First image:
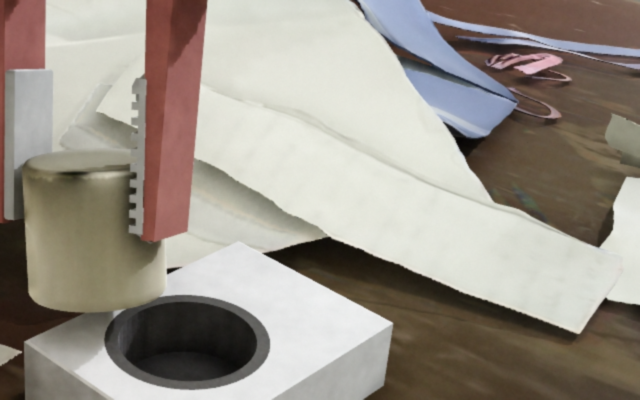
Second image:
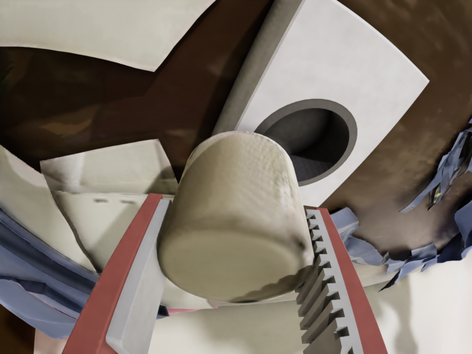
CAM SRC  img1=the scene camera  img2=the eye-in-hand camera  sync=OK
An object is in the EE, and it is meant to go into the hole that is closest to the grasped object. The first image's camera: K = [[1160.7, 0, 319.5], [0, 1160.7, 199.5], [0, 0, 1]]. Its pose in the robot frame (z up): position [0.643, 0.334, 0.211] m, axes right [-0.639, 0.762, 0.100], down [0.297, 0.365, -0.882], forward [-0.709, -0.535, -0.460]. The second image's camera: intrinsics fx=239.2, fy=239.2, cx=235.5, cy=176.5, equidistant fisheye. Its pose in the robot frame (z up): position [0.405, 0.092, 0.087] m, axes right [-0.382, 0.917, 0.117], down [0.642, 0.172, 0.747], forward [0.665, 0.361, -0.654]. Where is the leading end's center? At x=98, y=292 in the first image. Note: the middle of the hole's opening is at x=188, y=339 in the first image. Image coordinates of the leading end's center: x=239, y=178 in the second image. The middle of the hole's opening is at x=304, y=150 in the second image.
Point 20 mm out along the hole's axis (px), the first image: x=191, y=278
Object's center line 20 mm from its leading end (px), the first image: x=95, y=223
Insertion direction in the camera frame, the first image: [-0.10, 0.88, 0.46]
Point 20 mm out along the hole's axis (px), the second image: x=322, y=190
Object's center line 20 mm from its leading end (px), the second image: x=237, y=220
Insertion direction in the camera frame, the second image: [-0.12, -0.75, 0.65]
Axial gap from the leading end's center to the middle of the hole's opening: 9.3 mm
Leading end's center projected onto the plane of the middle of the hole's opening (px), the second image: x=236, y=159
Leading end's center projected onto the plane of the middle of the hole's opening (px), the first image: x=98, y=320
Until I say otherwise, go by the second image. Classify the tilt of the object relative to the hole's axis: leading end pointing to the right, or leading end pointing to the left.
Right
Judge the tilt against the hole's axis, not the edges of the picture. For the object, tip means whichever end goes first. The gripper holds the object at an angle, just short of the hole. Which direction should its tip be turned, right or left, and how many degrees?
Left, 5 degrees
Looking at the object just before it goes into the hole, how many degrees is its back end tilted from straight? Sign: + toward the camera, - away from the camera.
+14°
